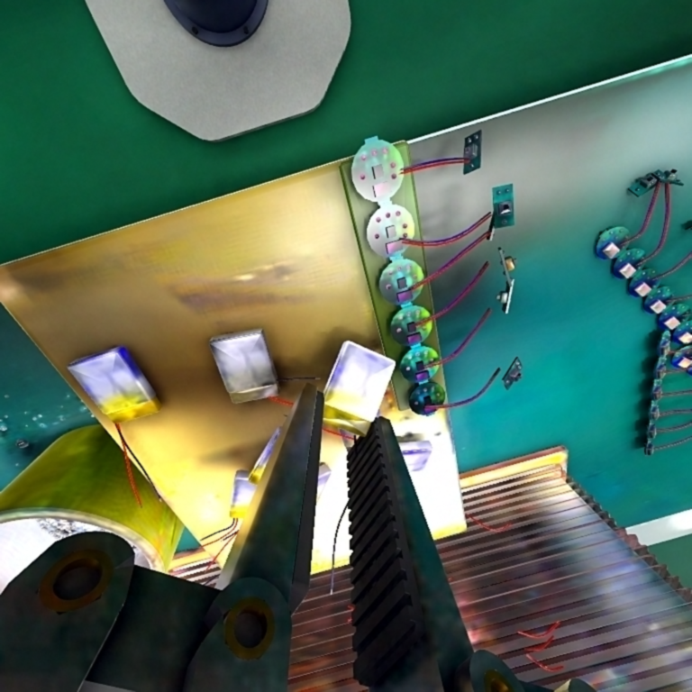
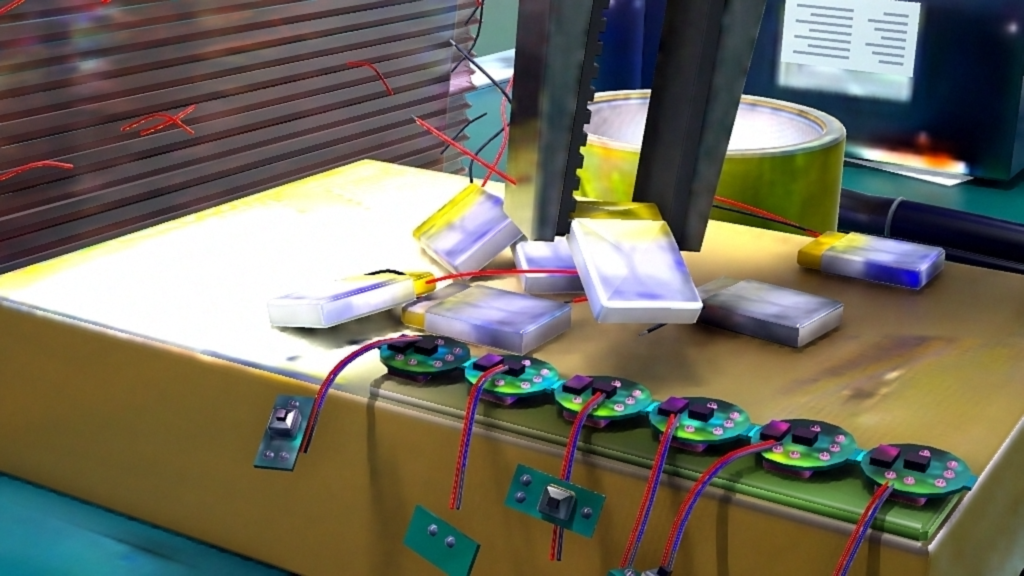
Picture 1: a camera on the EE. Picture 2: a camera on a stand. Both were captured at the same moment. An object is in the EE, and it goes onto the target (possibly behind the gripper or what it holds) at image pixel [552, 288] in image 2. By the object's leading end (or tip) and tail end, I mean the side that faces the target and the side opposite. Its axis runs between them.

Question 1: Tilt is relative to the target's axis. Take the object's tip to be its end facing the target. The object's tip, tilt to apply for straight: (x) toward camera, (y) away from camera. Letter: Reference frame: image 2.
x
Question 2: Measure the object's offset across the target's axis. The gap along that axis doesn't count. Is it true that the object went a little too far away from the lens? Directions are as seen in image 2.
No
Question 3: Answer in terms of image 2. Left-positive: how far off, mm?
4 mm
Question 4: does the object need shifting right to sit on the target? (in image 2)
yes
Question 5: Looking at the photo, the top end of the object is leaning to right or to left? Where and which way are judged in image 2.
right
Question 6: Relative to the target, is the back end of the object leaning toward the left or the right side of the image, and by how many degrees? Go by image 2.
Toward the right side, 13 degrees
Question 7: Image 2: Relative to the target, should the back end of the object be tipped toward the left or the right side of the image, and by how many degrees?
Toward the left side, 13 degrees
